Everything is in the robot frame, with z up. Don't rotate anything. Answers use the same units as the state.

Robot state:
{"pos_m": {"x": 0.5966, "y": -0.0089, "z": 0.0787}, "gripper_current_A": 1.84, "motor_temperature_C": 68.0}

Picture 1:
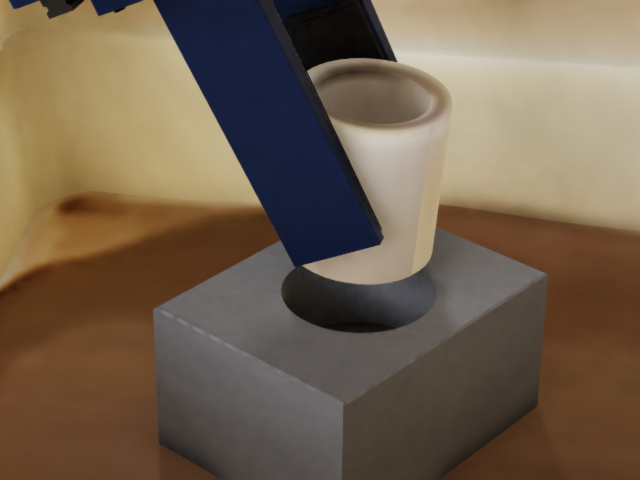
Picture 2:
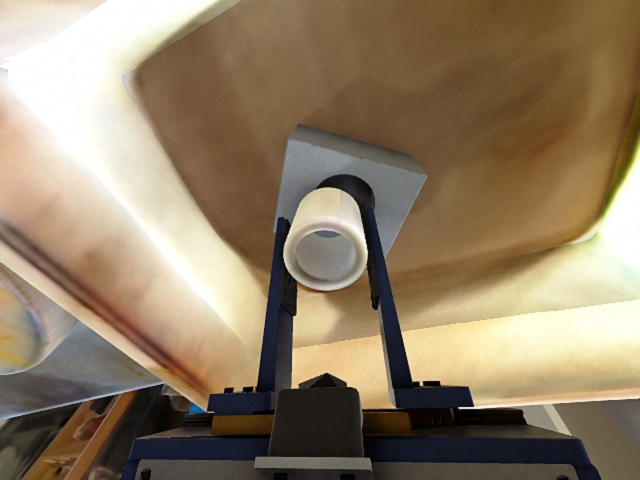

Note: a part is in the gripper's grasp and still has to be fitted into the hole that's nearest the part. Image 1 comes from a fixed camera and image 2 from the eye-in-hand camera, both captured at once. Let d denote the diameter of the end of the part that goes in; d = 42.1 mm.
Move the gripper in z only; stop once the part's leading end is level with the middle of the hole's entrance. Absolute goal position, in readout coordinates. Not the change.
{"x": 0.5966, "y": -0.0089, "z": 0.0700}
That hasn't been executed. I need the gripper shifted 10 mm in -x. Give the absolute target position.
{"x": 0.5866, "y": -0.0089, "z": 0.0787}
